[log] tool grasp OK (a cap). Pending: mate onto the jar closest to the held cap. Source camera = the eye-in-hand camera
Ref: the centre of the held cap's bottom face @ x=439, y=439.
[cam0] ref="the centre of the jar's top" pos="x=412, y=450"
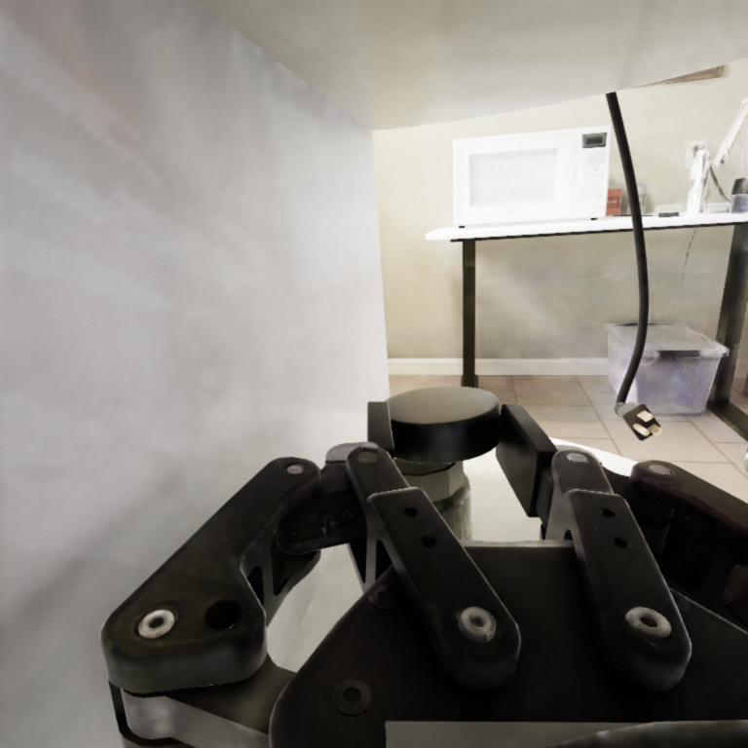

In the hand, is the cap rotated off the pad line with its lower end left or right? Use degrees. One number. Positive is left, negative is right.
-8

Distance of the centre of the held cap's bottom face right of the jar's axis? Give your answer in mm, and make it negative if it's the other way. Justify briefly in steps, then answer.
Lower end at x=439, y=439, jar at x=412, y=450
Gap along the axis ≈ 4.5 mm
Pushed straight on, it lands at x=440, y=450
Its miss has a component of 27.4 px right
Scale that way ≈ 2.66 px/mm
Offset = 27.4 / 2.66 = 10.3 mm
=> 10.3

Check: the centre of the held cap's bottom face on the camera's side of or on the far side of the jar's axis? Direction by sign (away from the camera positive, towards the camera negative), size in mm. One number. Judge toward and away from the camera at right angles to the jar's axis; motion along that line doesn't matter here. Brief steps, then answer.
Lower end at x=439, y=439, jar at x=412, y=450
Gap along the axis ≈ 4.5 mm
Pushed straight on, it lands at x=440, y=450
Its miss has a component of 0.3 px towards the camera
Scale that way ≈ 1.24 px/mm
Offset = 0.3 / 1.24 = 0.2 mm
=> -0.2

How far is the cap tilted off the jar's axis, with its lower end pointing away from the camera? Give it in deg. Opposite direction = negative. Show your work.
If it were straight, the cap would be seen about 64° from end-on
It's seen about 67° from end-on
Its tail end leans 67 - 64 = 3° away from the camera, so its lower end points towards the camera
=> -3

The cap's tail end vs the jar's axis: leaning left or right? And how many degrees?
3 deg left
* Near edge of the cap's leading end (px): x=442, y=465
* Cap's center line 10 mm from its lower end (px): x=437, y=413
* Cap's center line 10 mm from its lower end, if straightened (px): x=439, y=414
